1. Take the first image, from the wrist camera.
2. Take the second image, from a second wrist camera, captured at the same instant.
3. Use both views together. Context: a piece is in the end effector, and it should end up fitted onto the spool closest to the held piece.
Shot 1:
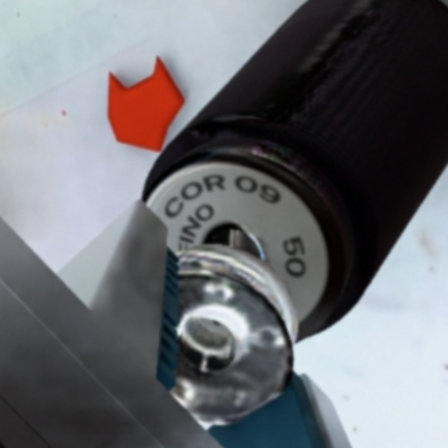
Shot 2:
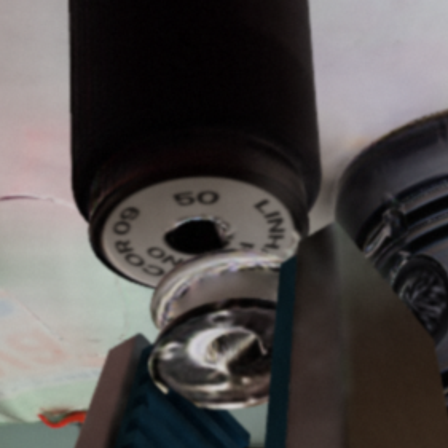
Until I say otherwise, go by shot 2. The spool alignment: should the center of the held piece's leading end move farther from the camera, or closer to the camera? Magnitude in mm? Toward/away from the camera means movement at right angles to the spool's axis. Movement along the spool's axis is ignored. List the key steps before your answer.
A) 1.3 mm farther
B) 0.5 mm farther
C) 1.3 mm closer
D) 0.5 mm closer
Shot 2: leading end at (228, 300), spool at (199, 235)
Shot 1: leading end at (219, 313), spool at (234, 255)
Let g be the gap along the axis, d the offset away from shot 2's camera, and s the offset to the right in shot 2
s ≈ 3.7 mm
In shot 2 it looks 8.7 mm out along the axis: 0.82 g + 0.57 d - 0.01 s = 8.7
In shot 1 it looks 3.4 mm across the axis (right is positive): -0.76 d + 0.65 s = 3.4
Solving: g = 11.6 mm, d = -1.3 mm
Answer: A
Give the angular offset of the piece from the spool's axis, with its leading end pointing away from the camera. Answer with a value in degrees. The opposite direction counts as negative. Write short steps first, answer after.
If it were straight, the piece would be seen about 60° from end-on
It's seen about 52° from end-on
Its rear end leans 60 - 52 = 8° closer to the camera, so its leading end points farther from the camera
Answer: 8
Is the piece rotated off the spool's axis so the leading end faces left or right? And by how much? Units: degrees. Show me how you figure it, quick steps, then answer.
Leading end at (228, 300)
10 mm back along its center line: (236, 363)
If it were straight, that would be at (232, 369)
The difference has a component of 4.6 px right
At about 7.94 px/mm, that's 4.6 / 7.94 = 0.6 mm
Its rear end leans asin(0.6 / 10) = 3° that way, so its leading end points left
Answer: left, 3 deg
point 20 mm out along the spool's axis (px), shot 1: (185, 315)
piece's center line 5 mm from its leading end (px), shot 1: (212, 332)
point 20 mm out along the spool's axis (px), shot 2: (203, 364)
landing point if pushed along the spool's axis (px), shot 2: (224, 229)
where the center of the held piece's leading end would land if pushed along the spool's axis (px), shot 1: (245, 278)
